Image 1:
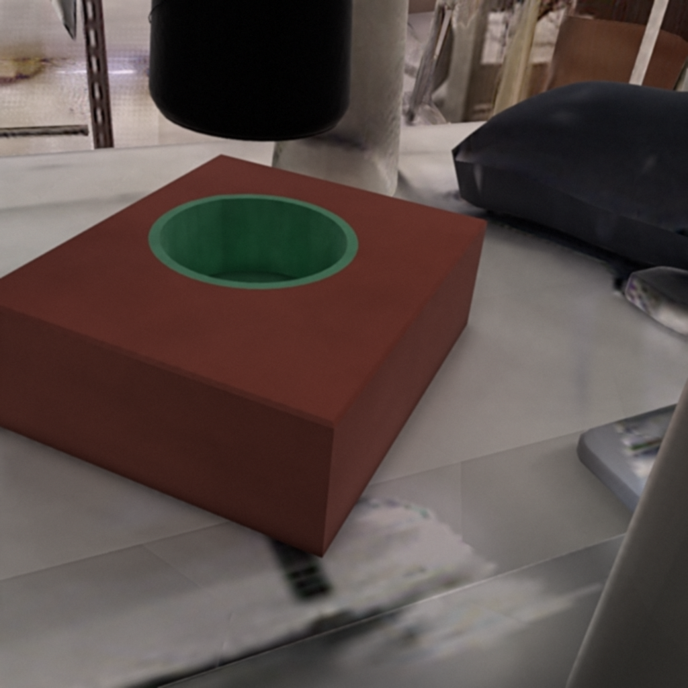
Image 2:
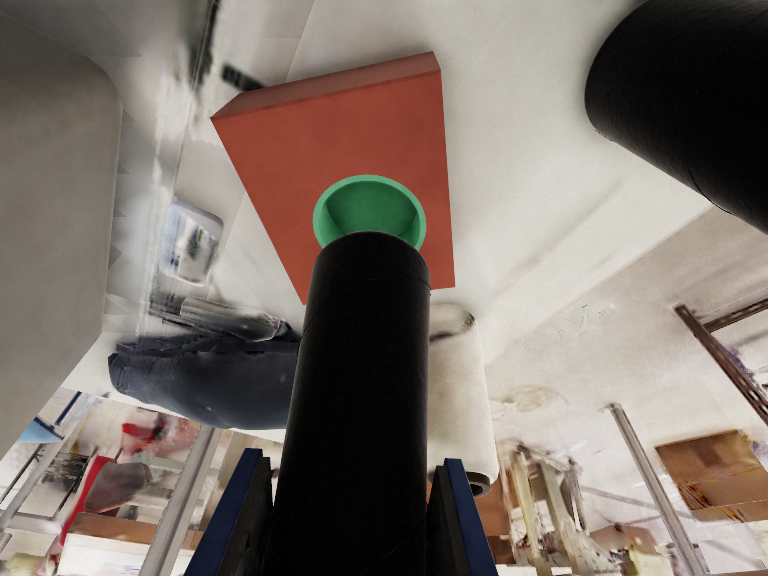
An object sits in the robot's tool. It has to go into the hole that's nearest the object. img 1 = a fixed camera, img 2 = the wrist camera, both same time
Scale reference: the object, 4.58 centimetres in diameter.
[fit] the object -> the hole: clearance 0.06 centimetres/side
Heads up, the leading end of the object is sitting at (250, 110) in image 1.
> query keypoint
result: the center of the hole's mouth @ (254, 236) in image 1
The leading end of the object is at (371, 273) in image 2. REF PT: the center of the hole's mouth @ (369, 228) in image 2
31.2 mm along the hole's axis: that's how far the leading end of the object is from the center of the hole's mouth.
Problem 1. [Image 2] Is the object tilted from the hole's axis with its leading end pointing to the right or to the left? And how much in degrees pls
Right, 1 degree
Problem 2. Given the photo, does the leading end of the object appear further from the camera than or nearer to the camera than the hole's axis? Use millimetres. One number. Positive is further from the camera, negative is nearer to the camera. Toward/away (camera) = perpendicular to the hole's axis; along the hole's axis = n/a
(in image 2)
0.5
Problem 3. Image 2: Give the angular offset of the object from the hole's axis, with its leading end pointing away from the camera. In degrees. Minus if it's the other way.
-1
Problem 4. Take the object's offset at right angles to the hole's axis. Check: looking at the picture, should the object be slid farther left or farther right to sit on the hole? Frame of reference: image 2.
Farther left
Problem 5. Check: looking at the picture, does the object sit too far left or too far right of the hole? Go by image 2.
Too far right
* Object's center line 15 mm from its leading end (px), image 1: (252, 44)
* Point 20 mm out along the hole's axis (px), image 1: (255, 160)
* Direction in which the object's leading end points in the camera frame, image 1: [-0.10, 0.83, 0.55]
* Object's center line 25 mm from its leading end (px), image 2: (367, 321)
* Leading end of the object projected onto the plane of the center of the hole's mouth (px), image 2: (375, 230)
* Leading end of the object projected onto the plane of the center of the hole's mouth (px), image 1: (248, 232)
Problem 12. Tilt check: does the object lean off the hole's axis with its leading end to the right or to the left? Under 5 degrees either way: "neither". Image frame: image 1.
neither
